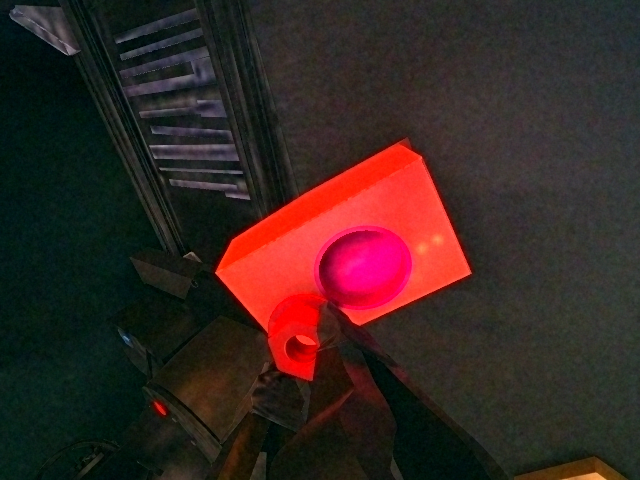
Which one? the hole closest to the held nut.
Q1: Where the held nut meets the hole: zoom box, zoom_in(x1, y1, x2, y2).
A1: zoom_in(150, 150, 480, 480)
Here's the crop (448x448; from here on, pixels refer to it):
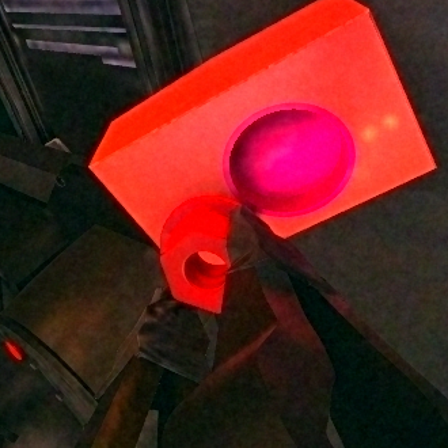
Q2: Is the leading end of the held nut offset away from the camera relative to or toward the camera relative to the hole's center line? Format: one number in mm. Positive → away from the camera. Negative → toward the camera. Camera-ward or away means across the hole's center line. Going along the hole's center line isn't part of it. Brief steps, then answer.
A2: Leading end at (215, 246), hole at (289, 163)
Gap along the axis ≈ 13.6 mm
Pushed straight in, it lands at (215, 217)
Its miss has a component of 44.0 px away from the camera
Scale that way ≈ 2.51 px/mm
Offset = 44.0 / 2.51 = 17.5 mm
Answer: 17.5
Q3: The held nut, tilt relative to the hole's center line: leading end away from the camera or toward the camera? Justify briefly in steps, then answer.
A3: Leading end at (215, 246)
10 mm back along its center line: (208, 264)
If it were straight, that would be at (215, 270)
The difference has a component of 5.8 px toward the camera
At about 2.63 px/mm, that's 5.8 / 2.63 = 2.2 mm
Its back end leans asin(2.2 / 10) = 13° that way, so its leading end points away from the camera
Answer: Away
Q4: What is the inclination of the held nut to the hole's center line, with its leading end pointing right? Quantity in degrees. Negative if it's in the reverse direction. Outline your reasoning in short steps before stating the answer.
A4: Leading end at (215, 246)
10 mm back along its center line: (208, 264)
If it were straight, that would be at (215, 270)
The difference has a component of 6.0 px left
At about 3.48 px/mm, that's 6.0 / 3.48 = 1.7 mm
Its back end leans asin(1.7 / 10) = 10° that way, so its leading end points right
Answer: 10
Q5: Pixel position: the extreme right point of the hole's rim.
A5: (348, 156)
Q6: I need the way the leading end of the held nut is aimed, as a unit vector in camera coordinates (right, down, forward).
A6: [0.17, -0.24, 0.95]
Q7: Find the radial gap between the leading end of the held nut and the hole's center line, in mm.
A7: 31.6 mm
